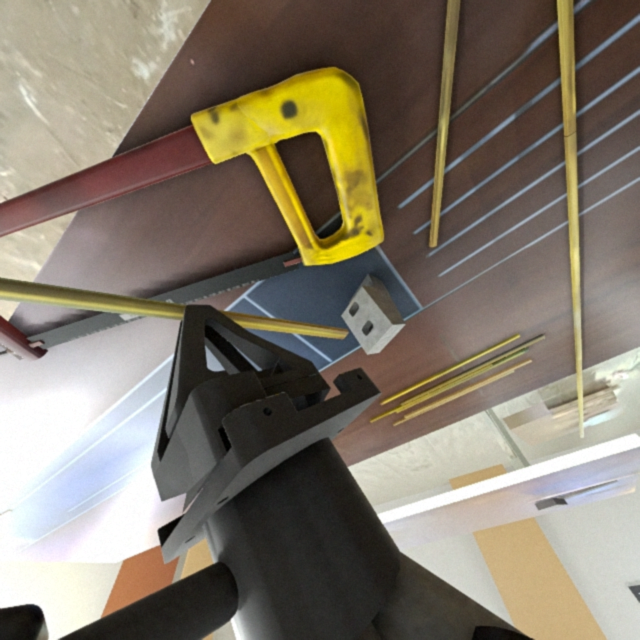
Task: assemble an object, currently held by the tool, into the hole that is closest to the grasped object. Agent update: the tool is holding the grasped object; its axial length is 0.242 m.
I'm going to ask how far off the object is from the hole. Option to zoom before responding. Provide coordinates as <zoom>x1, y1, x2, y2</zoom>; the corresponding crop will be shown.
<zoom>290, 280, 390, 380</zoom>
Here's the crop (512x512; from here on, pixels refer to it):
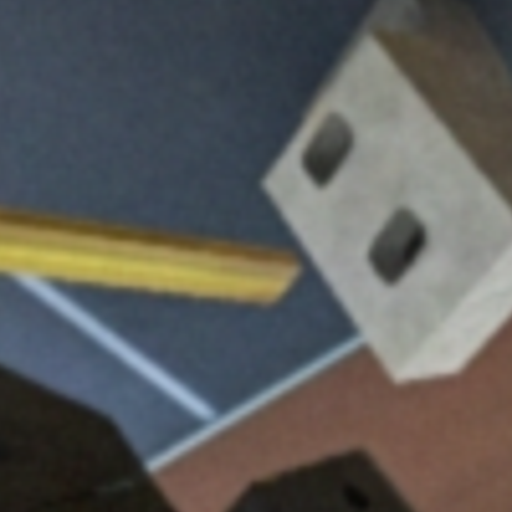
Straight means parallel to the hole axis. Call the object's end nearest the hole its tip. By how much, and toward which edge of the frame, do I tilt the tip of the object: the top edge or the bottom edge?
8.6° toward the top edge
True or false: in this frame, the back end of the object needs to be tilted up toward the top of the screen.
False
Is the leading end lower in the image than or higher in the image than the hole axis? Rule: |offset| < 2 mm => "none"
Lower
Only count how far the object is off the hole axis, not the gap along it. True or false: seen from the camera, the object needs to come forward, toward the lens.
False
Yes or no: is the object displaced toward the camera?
Yes
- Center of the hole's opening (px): x=396, y=246
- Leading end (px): x=281, y=278
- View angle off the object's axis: 46.7°
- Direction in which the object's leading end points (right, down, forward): [0.79, 0.13, 0.61]
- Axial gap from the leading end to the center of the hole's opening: 33 mm
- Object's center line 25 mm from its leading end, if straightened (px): x=169, y=286
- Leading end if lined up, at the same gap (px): x=270, y=253
